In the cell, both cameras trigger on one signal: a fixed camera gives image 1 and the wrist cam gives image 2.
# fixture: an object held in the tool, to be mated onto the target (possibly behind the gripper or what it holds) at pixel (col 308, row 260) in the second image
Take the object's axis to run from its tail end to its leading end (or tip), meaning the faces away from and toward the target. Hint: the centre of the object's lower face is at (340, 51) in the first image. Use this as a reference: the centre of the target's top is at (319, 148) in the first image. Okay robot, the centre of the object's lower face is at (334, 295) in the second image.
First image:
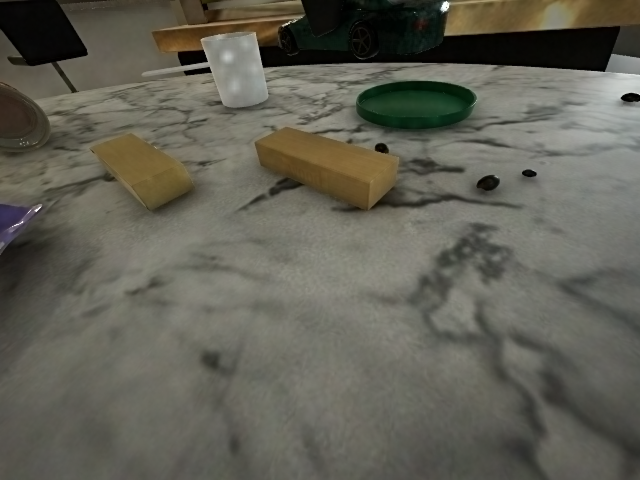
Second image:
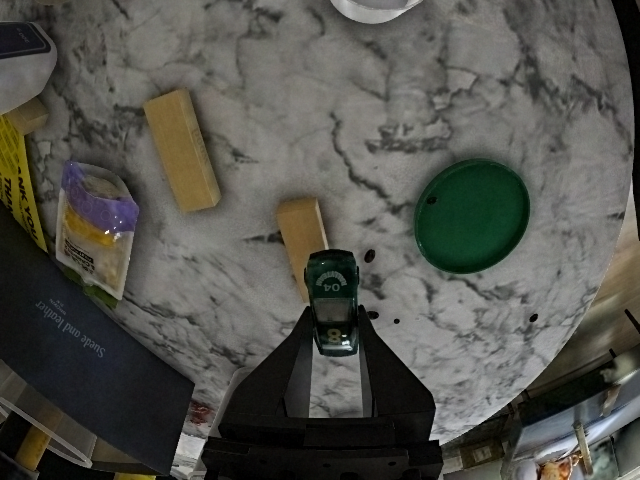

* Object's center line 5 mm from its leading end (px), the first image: (340, 35)
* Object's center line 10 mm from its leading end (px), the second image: (334, 308)
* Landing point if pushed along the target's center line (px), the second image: (334, 258)
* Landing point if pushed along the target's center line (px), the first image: (341, 136)
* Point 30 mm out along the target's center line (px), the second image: (305, 290)
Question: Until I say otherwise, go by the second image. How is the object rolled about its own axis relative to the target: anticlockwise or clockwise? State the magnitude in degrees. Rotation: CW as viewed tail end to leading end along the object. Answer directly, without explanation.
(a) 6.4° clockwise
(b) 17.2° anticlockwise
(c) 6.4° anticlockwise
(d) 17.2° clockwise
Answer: a
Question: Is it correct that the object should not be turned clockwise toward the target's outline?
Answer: Yes
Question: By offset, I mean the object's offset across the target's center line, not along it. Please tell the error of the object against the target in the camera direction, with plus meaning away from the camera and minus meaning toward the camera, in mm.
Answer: -3 mm
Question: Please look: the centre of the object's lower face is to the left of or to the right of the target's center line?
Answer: Right
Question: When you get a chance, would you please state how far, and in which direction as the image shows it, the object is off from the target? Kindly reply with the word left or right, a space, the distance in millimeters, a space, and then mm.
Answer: right 17 mm
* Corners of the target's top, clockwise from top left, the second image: (274, 213), (315, 205), (338, 299), (303, 303)
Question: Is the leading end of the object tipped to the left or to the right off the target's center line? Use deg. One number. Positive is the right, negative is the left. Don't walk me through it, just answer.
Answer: 1.0
